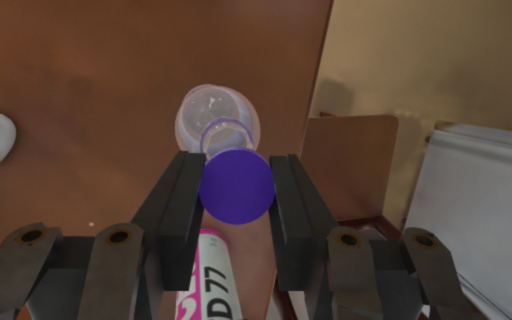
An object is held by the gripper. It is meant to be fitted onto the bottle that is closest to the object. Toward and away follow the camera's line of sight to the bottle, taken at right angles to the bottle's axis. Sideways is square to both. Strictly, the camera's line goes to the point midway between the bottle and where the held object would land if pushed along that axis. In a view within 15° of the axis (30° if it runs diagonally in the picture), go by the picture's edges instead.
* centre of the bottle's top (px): [228, 149]
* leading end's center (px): [237, 183]
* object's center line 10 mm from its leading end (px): [237, 187]
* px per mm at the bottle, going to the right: 1.8

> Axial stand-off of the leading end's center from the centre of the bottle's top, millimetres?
Can't tell exactly from nearly end-on: roughly 23 to 40 mm. A look from the side would settle it.
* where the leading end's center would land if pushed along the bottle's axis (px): [228, 162]
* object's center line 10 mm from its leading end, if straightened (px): [240, 190]

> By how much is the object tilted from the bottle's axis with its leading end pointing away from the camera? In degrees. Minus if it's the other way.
11

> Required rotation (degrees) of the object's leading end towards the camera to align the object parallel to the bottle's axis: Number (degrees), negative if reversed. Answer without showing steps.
11

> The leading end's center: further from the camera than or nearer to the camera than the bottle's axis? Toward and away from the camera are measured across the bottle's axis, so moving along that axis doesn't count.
further

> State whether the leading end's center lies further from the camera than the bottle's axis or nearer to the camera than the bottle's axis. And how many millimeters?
further, 6.9 mm

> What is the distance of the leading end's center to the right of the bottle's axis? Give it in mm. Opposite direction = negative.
-3.6

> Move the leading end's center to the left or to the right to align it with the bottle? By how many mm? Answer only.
right, 3.6 mm

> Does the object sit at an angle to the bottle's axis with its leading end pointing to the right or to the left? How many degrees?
right, 4°

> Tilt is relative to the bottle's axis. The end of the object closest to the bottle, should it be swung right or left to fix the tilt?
It should be swung left.
